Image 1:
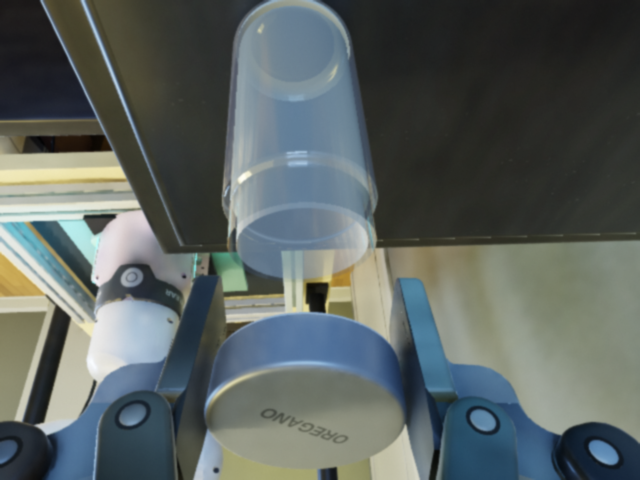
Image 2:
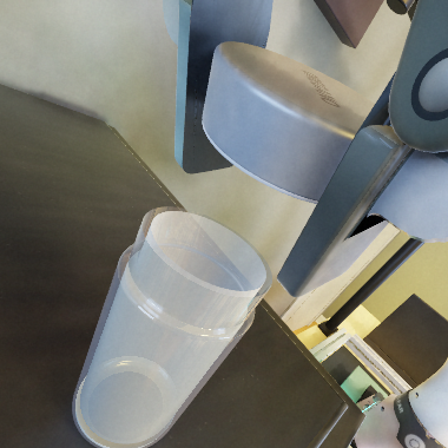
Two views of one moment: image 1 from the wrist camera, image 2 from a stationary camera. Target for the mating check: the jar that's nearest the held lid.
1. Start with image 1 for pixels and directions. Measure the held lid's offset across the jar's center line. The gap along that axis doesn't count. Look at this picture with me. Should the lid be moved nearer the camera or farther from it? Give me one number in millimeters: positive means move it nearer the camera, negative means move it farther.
+7.8 mm
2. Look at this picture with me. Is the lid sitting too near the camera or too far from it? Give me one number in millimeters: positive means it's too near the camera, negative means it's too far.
-7.8 mm
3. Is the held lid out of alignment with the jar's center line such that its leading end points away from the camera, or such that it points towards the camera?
Away
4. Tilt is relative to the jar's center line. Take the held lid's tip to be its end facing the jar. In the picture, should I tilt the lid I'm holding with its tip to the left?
Yes
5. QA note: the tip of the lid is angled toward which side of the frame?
Right
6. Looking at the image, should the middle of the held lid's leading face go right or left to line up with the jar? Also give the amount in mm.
Right, 0.2 mm
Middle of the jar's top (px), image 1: [300, 211]
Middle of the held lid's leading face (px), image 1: [306, 372]
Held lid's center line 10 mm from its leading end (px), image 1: [306, 410]
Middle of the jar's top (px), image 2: [196, 278]
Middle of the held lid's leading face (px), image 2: [290, 150]
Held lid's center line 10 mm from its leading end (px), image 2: [310, 107]
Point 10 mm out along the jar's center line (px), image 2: [210, 253]
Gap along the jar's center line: 43.1 mm
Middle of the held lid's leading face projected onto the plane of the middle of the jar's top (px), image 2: [215, 276]
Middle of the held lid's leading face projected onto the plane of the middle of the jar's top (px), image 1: [300, 227]
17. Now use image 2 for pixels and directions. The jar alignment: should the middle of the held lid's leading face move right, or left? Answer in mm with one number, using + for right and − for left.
-4.7
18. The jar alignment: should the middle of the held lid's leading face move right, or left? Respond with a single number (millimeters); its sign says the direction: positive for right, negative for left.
-4.7
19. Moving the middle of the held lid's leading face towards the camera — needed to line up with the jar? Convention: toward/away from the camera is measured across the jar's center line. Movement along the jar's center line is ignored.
Yes
